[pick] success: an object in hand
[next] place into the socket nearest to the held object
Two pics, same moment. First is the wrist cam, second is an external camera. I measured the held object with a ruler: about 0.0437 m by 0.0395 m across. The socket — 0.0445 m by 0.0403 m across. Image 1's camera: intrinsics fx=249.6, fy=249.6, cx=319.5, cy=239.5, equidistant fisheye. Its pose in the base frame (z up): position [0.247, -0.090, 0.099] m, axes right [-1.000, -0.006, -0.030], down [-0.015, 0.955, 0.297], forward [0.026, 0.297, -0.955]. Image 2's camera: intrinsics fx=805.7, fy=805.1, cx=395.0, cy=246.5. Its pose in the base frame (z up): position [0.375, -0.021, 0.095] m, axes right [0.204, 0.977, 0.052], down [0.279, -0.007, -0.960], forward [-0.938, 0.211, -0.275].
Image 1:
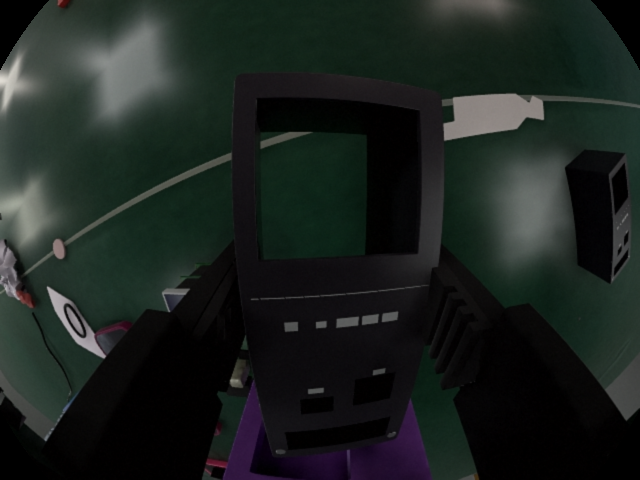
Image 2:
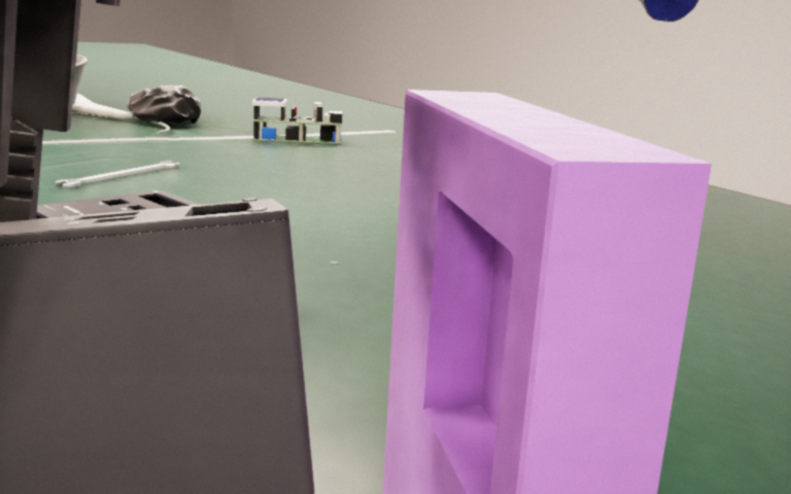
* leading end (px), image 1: (325, 405)
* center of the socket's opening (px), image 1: (303, 435)
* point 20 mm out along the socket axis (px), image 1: (301, 413)
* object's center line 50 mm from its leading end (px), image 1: (326, 283)
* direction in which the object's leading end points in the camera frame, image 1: [0.00, 0.98, 0.21]
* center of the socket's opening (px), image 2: (460, 345)
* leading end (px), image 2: (293, 328)
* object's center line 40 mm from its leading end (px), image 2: (45, 358)
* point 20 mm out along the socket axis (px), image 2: (342, 349)
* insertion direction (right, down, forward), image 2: [0.98, -0.01, 0.21]
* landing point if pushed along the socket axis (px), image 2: (445, 324)
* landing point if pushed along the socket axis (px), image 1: (324, 436)

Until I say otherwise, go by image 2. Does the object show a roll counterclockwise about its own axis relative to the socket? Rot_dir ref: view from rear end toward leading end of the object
yes

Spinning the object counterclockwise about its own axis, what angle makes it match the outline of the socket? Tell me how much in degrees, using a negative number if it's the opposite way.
-11

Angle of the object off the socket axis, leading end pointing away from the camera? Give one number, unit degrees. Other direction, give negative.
-1

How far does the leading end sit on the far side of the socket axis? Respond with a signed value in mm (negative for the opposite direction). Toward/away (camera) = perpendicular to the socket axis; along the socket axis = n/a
+8.4

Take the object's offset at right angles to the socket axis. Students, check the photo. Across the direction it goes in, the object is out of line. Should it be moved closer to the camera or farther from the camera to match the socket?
Closer

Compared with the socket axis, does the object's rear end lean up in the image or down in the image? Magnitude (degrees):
down, 5 degrees

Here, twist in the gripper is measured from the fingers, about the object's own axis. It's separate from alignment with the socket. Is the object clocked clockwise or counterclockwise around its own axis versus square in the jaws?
counterclockwise

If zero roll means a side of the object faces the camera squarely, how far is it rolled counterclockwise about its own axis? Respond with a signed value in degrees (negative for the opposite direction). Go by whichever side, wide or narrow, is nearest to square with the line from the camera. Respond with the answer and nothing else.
-12

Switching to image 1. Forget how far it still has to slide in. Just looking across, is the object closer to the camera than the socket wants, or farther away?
closer
